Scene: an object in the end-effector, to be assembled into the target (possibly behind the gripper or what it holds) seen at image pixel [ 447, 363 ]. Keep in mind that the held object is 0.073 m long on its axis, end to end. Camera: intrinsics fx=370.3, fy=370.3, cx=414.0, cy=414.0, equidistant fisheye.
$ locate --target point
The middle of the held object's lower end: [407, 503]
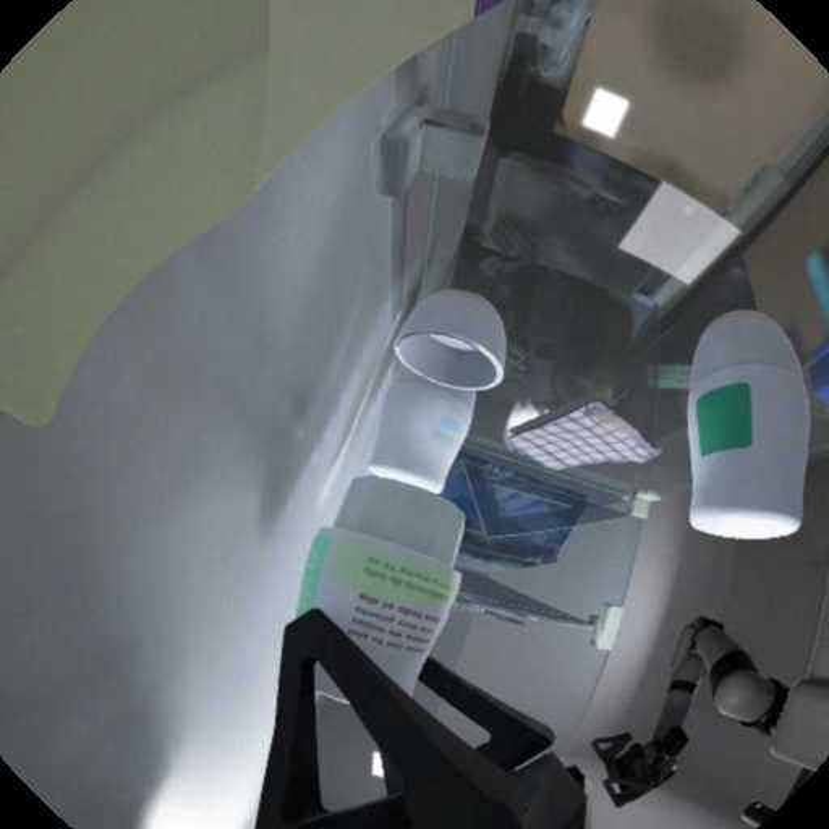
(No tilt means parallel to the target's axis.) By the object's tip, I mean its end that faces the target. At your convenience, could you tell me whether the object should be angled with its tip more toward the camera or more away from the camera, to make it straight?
Toward
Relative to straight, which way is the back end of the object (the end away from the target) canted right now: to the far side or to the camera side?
Camera side
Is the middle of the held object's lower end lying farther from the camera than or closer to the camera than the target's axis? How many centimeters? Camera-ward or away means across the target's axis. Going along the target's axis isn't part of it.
closer, 1.58 cm
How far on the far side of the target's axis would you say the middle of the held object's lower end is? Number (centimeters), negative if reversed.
-1.58
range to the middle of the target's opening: 17.5 cm
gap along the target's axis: 6.85 cm
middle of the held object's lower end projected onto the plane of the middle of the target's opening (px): [457, 349]
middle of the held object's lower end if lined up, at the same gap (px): [400, 504]
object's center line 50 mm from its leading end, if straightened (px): [364, 625]
